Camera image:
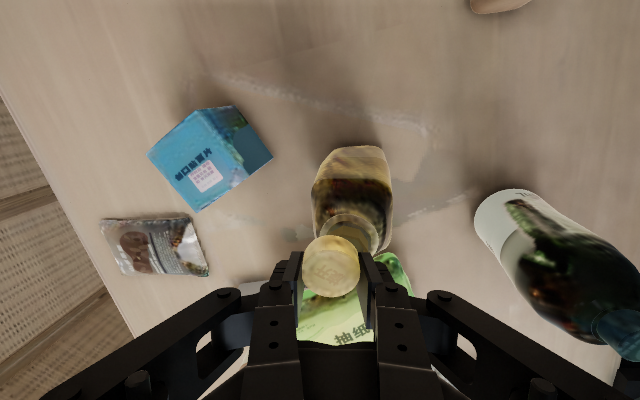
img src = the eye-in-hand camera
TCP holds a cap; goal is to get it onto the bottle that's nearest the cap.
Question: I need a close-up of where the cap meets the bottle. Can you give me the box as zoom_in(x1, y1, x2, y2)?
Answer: zoom_in(270, 200, 390, 320)
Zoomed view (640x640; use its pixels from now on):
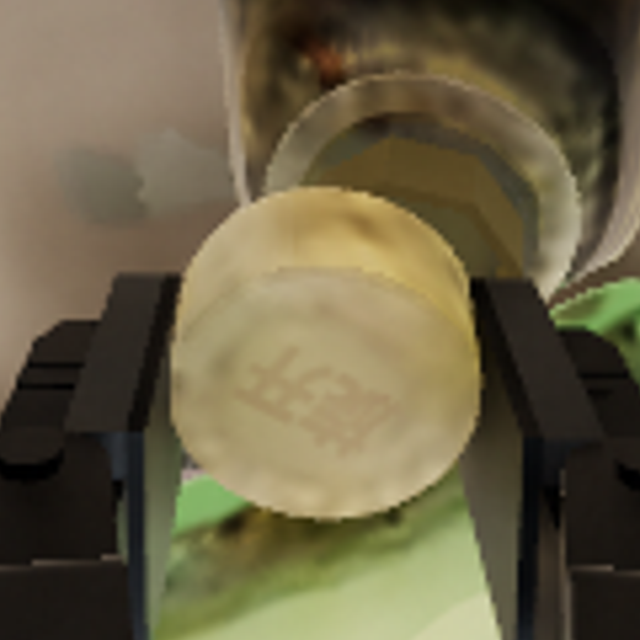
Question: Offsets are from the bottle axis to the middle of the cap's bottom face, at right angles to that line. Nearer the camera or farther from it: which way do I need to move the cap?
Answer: Nearer the camera.
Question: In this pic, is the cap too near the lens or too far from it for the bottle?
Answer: Too far
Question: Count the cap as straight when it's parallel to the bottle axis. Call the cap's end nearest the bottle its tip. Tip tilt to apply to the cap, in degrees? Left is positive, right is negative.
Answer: -9.3°
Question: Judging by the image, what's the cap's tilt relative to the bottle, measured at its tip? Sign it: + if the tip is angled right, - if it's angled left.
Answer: -9.3°
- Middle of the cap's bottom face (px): [324, 311]
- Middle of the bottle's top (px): [405, 286]
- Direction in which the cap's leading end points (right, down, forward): [-0.01, -0.36, 0.93]
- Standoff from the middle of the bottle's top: 6 mm
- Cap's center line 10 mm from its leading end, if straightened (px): [311, 369]
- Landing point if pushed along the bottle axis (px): [330, 280]
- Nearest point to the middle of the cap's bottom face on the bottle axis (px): [401, 317]
